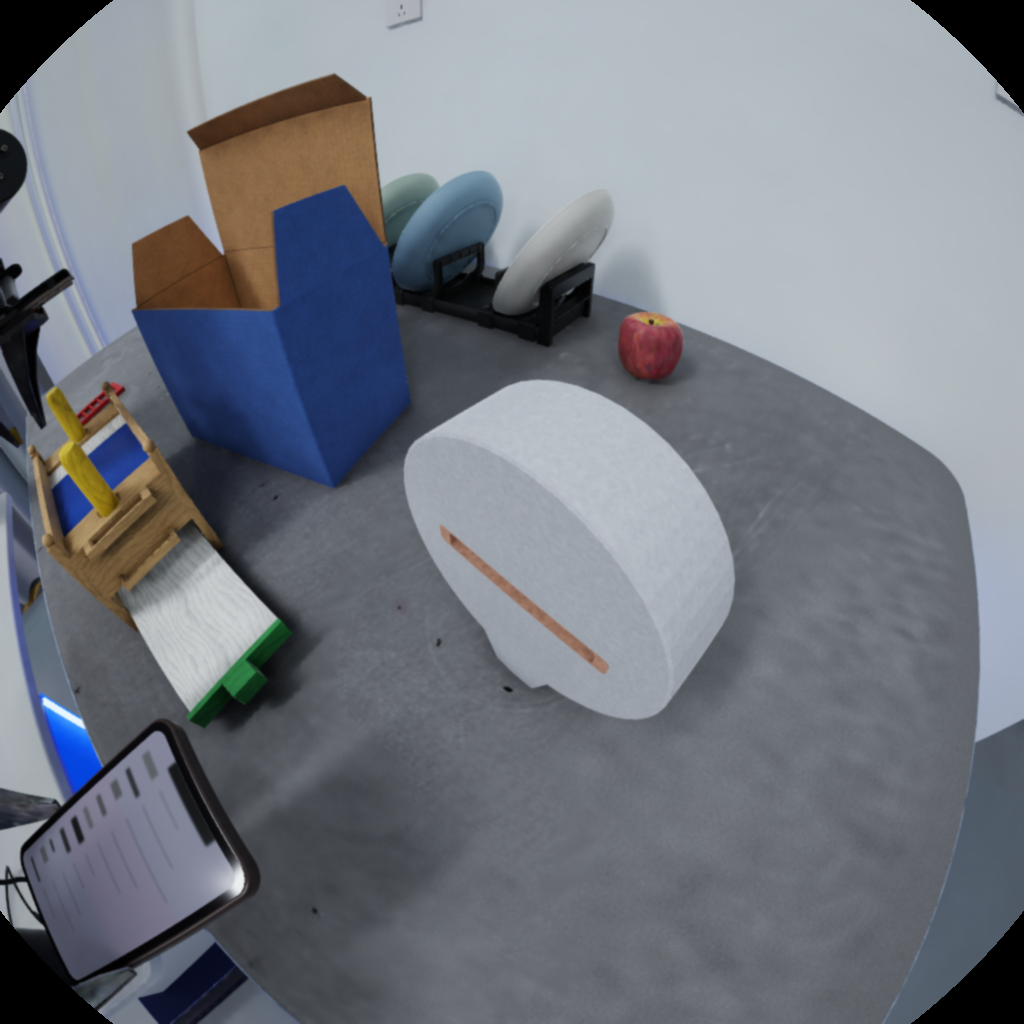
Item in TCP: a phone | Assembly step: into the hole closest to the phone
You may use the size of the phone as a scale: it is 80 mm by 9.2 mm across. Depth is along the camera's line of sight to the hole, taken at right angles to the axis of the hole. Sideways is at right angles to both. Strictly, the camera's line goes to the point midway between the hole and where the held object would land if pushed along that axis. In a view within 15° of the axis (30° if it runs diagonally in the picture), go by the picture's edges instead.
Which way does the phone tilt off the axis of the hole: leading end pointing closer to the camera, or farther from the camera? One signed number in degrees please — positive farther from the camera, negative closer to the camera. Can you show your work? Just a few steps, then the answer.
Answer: If it were straight, the phone would be seen about 115° from end-on
It's seen about 121° from end-on
Its rear end leans 121 - 115 = 6° farther from the camera, so its leading end points closer to the camera
So: -6

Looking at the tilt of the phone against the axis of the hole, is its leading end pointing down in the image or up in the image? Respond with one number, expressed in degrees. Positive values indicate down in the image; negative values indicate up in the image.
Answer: 0

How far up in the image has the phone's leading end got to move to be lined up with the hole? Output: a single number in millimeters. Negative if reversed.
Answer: -15.1

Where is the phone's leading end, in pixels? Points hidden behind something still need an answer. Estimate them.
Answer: (211, 793)

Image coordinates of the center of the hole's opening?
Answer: (516, 595)

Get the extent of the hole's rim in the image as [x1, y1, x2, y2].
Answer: [450, 534, 594, 662]

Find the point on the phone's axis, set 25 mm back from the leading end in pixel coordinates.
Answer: (173, 823)

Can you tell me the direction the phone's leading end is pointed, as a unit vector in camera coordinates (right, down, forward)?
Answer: [0.71, -0.59, 0.38]

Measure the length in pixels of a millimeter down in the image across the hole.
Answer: 2.5

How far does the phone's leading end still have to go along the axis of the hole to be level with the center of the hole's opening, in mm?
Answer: 144.9 mm

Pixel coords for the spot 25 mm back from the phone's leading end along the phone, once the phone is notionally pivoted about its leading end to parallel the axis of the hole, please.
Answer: (171, 824)

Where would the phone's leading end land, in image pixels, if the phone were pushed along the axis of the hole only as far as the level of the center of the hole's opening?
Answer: (490, 568)
